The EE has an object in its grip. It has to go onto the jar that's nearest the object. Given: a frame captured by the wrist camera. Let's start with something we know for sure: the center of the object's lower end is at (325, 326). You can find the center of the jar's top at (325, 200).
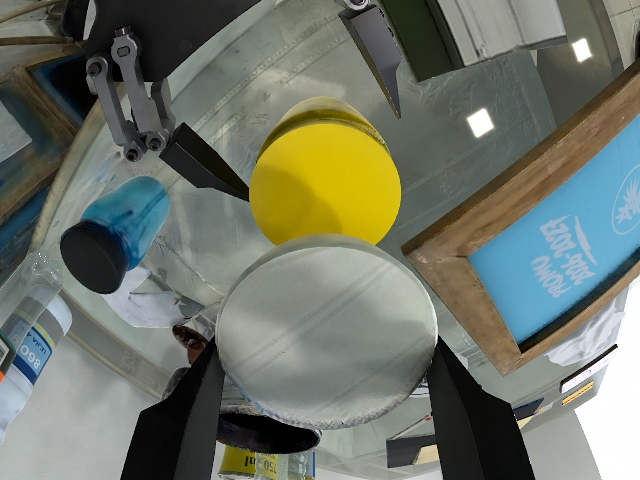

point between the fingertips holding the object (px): (325, 327)
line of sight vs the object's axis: 28 degrees
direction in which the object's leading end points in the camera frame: [0.00, -0.20, 0.98]
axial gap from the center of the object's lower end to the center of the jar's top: 34.6 mm
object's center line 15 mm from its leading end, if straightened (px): (326, 367)
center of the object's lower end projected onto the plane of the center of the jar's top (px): (324, 258)
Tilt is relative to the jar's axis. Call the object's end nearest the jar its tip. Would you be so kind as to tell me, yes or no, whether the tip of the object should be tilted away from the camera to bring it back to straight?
No
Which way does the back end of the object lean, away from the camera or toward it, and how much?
Toward the camera, 21 degrees.
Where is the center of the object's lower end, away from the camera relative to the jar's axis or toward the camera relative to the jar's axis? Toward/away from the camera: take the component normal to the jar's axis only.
away
